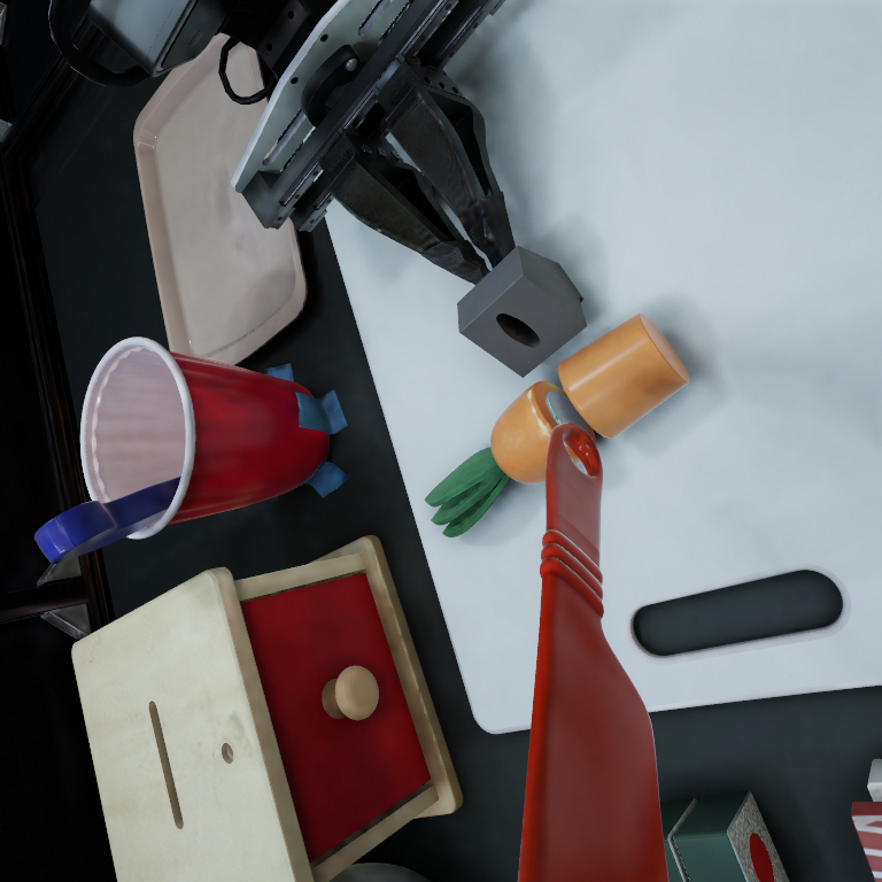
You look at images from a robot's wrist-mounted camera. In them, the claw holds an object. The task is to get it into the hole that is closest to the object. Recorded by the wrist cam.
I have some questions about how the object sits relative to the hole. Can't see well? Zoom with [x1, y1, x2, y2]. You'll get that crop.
[360, 180, 830, 650]
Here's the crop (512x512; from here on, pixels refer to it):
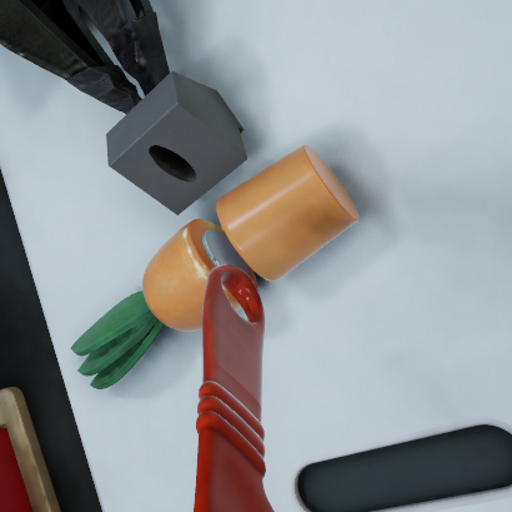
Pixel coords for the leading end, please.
(234, 275)
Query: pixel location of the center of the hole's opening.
(173, 164)
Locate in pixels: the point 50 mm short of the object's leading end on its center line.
(237, 380)
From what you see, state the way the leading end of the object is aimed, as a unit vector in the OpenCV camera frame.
[0.15, -0.54, 0.83]
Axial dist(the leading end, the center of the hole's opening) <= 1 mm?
No
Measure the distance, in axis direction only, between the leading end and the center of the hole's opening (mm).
67.9 mm
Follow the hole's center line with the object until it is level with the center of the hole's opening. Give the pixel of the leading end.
(206, 146)
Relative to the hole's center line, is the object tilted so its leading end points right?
Yes
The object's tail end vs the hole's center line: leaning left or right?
Left
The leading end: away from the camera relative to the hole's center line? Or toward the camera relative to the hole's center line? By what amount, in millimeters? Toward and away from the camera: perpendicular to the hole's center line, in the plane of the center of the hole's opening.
Toward, 4.7 mm
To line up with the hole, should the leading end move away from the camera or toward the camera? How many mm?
Away, 4.7 mm
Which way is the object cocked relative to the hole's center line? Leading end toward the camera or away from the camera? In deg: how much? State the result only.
Away, 15 deg
